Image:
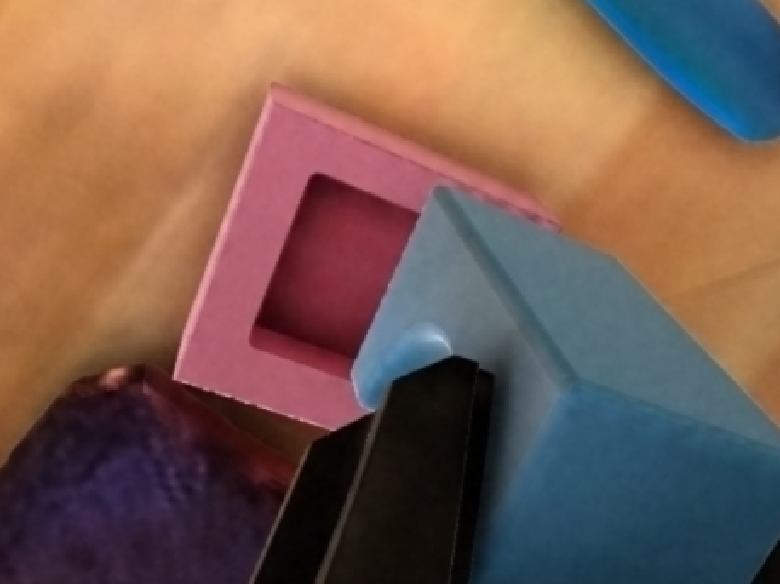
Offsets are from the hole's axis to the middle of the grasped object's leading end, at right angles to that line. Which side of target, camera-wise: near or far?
Near.
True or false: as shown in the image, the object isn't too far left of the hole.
True
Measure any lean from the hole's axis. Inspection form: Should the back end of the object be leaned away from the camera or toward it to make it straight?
The back end should be leaned 5° toward the camera.
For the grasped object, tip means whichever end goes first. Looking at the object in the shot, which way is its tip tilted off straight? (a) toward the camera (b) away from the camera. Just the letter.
a
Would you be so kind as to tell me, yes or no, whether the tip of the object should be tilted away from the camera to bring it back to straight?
Yes
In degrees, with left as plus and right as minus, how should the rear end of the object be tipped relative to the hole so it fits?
+2°
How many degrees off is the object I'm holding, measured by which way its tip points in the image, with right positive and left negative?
-2°
